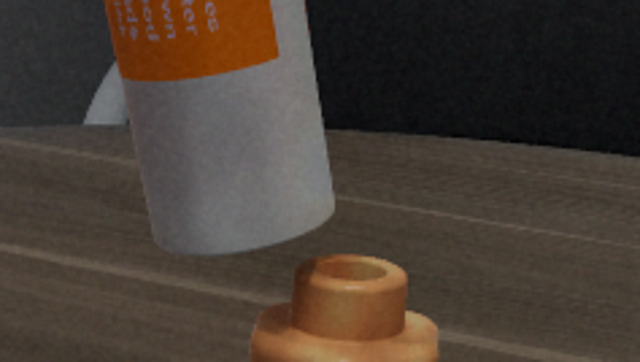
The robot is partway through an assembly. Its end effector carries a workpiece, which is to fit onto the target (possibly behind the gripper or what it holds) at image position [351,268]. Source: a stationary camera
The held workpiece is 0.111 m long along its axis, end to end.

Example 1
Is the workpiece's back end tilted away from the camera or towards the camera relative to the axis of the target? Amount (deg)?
towards, 3 deg

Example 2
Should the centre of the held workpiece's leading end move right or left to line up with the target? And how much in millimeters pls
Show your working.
Bottom at [244, 224], target at [351, 268]
Gap along the axis ≈ 3.5 mm
Pushed straight on, it lands at [242, 259]
Its miss has a component of 108.7 px left
Scale that way ≈ 10.42 px/mm
Offset = 108.7 / 10.42 = 10.4 mm
Answer: right, 10.4 mm

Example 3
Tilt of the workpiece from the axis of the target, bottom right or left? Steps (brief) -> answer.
Bottom at [244, 224]
10 mm back along its center line: [226, 121]
If it were straight, that would be at [250, 119]
The difference has a component of 23.4 px left
At about 10.75 px/mm, that's 23.4 / 10.75 = 2.2 mm
Its back end leans asin(2.2 / 10) = 13° that way, so its bottom points right
Answer: right
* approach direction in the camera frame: [-0.04, 0.91, 0.42]
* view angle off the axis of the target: 73 deg
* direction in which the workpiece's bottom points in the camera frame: [0.18, 0.88, 0.44]
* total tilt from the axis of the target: 13 deg
